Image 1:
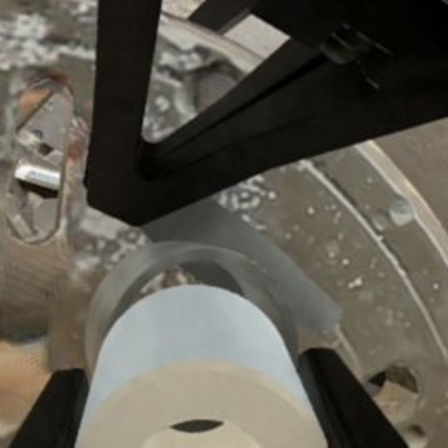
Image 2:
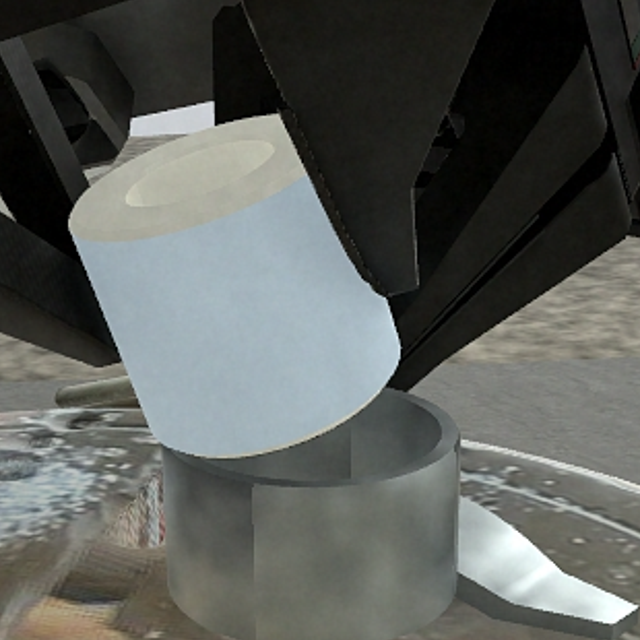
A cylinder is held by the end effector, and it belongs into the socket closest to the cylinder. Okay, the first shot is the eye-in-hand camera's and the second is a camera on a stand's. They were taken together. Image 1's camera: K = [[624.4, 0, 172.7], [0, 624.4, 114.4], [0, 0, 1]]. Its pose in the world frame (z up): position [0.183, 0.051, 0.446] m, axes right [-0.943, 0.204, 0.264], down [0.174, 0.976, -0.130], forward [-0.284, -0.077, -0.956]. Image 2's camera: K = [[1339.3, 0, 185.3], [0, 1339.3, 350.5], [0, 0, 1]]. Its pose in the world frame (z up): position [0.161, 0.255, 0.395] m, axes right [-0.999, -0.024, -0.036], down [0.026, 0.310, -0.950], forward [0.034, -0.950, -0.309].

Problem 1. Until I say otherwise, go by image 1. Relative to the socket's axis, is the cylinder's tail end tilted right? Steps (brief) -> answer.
Leading end at [193, 377]
20 mm back along its center line: [198, 441]
If it were straight, that would be at [233, 413]
The difference has a component of 33.0 px left
At about 6.46 px/mm, that's 33.0 / 6.46 = 5.1 mm
Its tail end leans asin(5.1 / 20) = 15° that way, so its leading end points right
=> No
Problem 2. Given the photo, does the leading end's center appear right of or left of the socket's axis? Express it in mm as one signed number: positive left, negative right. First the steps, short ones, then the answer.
Leading end at [193, 377], socket at [204, 354]
Gap along the axis ≈ 6.0 mm
Pushed straight in, it lands at [183, 368]
Its miss has a component of 20.7 px left
Scale that way ≈ 5.07 px/mm
Offset = 20.7 / 5.07 = 4.1 mm
=> 4.1
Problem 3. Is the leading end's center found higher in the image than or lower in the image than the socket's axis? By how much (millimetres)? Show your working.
Leading end at [193, 377], socket at [204, 354]
Gap along the axis ≈ 6.0 mm
Pushed straight in, it lands at [183, 368]
Its miss has a component of 12.7 px down in the image
Scale that way ≈ 5.53 px/mm
Offset = 12.7 / 5.53 = 2.3 mm
=> 2.3 mm lower
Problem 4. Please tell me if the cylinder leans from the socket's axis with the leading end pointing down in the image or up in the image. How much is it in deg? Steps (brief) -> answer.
Leading end at [193, 377]
20 mm back along its center line: [198, 441]
If it were straight, that would be at [233, 413]
The difference has a component of 26.5 px down in the image
At about 7.19 px/mm, that's 26.5 / 7.19 = 3.7 mm
Its tail end leans asin(3.7 / 20) = 11° that way, so its leading end points up in the image
=> 11° up
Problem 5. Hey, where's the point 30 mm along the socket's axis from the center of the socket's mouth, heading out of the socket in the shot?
[269, 403]
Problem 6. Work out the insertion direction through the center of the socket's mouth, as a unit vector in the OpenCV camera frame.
[-0.26, 0.13, 0.96]
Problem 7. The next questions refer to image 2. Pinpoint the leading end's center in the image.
[275, 390]
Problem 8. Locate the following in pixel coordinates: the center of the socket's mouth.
[309, 428]
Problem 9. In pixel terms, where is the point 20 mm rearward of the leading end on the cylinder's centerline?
[228, 256]
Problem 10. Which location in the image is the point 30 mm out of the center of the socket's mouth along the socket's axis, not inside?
[307, 208]
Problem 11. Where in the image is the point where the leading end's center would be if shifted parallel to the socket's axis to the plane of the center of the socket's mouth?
[276, 432]
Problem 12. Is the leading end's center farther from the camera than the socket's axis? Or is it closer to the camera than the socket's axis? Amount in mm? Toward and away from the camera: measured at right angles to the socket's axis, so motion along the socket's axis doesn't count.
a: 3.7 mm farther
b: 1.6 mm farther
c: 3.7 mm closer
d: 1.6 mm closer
d
